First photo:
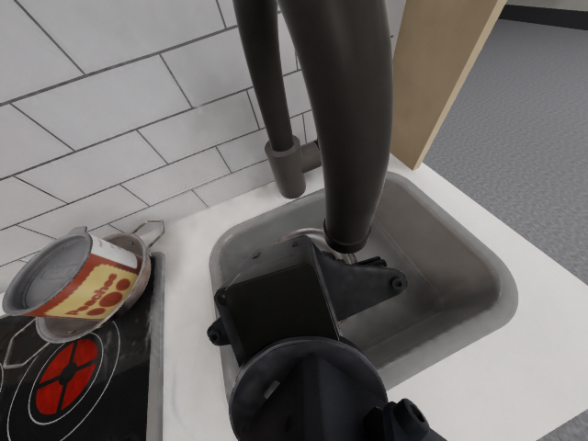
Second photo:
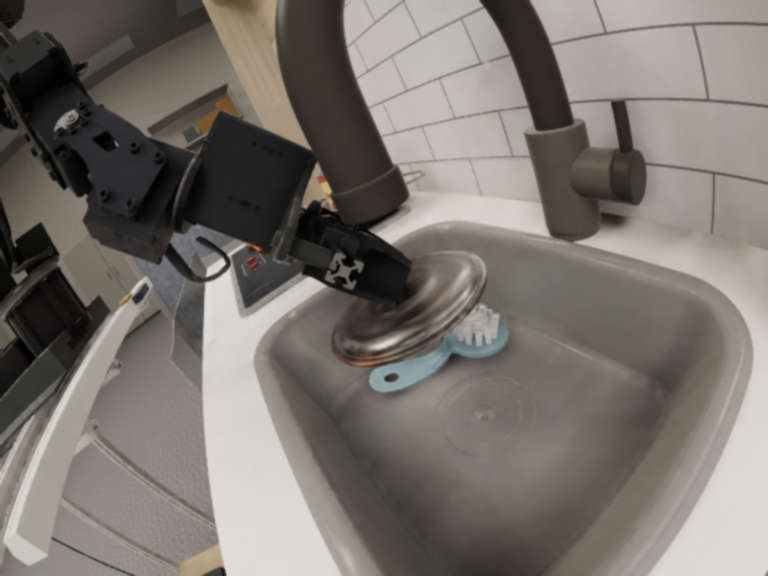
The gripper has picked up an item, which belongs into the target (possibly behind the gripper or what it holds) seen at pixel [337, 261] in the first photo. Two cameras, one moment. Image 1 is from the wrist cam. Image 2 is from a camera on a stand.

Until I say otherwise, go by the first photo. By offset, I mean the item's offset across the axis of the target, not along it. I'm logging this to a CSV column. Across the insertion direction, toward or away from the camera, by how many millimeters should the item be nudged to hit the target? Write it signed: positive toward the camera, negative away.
-13.4
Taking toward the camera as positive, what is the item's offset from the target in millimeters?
13.4 mm
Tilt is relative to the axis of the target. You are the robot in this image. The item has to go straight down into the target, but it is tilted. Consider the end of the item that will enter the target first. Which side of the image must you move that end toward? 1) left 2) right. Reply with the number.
1
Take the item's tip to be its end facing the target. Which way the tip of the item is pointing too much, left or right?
It points too much to the right.
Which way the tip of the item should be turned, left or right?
It should be turned to the left.
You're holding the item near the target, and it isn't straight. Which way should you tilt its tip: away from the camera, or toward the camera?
toward
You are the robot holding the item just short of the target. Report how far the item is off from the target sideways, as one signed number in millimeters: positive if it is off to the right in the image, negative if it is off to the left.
-28.5 mm
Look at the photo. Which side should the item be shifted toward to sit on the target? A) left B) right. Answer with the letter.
B
